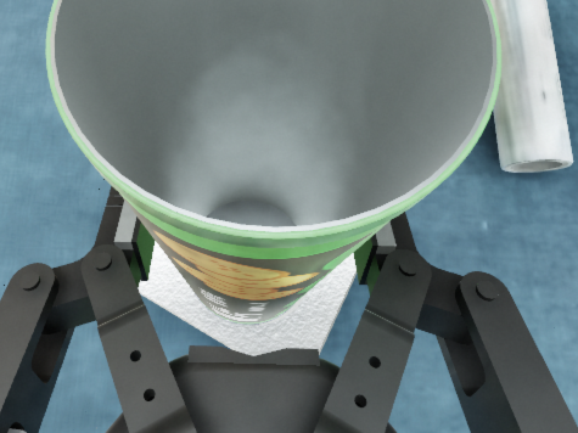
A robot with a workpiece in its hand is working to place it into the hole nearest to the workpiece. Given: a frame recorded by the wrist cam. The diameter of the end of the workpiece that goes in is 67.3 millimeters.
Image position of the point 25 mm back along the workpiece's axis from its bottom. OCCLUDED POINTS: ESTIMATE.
(248, 250)
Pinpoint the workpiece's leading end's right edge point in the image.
(308, 259)
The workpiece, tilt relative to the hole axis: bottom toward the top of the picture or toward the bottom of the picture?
down
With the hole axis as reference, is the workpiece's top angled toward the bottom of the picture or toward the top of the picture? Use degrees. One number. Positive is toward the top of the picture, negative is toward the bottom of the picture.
9
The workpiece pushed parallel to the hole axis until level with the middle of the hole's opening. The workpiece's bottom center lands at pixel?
(247, 260)
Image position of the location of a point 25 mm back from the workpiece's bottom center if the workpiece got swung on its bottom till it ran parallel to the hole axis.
(247, 258)
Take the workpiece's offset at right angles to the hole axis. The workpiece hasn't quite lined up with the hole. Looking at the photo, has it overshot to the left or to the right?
It has overshot to the left.
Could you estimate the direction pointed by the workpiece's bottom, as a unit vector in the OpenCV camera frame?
[0.02, 0.42, 0.91]
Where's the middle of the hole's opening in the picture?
(253, 260)
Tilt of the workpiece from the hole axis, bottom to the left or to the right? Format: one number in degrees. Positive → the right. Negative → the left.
-1
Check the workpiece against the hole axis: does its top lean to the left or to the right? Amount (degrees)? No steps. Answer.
1° right
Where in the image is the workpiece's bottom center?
(247, 259)
